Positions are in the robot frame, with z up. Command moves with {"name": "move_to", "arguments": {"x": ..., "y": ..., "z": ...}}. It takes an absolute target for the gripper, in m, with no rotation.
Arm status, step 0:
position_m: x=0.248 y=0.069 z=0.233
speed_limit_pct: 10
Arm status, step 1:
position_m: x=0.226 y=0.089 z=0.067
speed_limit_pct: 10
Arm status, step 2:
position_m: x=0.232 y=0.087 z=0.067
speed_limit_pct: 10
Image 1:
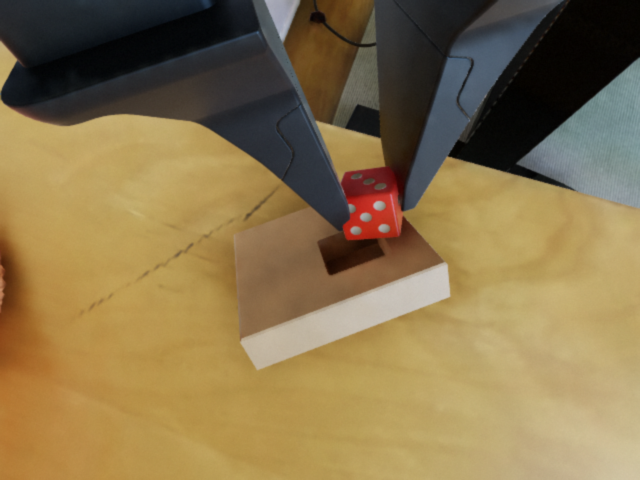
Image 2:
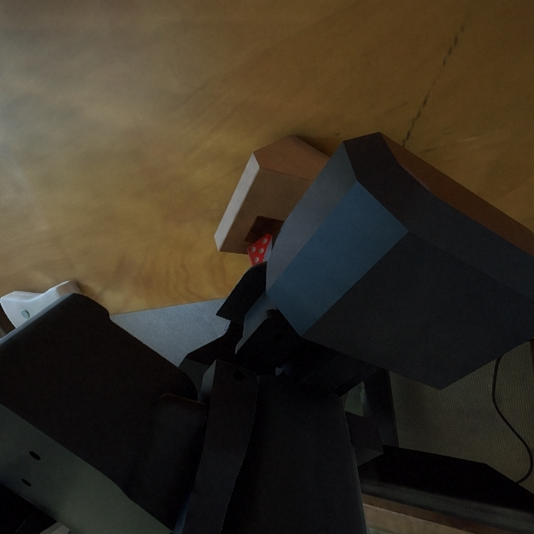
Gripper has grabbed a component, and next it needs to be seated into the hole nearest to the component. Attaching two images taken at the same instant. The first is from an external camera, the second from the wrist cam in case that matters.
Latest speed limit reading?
10%
